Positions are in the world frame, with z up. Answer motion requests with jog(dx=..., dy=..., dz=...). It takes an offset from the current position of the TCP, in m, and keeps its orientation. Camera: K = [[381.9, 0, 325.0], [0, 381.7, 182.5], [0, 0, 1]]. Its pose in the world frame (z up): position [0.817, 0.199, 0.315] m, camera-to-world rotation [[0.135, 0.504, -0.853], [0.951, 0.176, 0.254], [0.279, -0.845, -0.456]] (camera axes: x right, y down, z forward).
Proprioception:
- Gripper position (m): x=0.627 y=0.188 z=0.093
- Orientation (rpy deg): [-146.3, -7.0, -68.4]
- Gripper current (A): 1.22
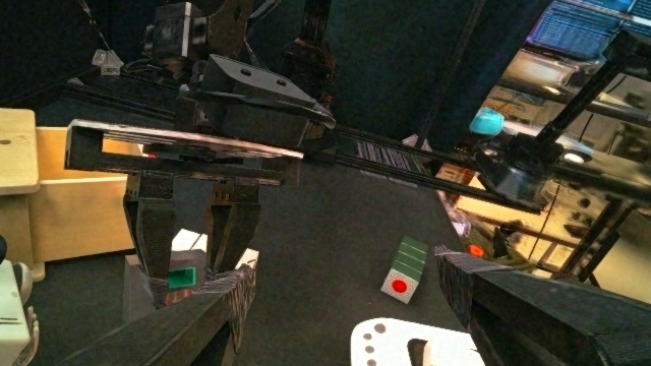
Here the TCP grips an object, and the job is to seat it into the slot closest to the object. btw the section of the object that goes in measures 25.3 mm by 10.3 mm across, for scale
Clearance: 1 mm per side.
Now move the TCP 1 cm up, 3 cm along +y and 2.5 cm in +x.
jog(dx=0.025, dy=0.030, dz=0.010)
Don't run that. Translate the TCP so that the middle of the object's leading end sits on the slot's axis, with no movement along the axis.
jog(dx=-0.007, dy=0.000, dz=0.011)
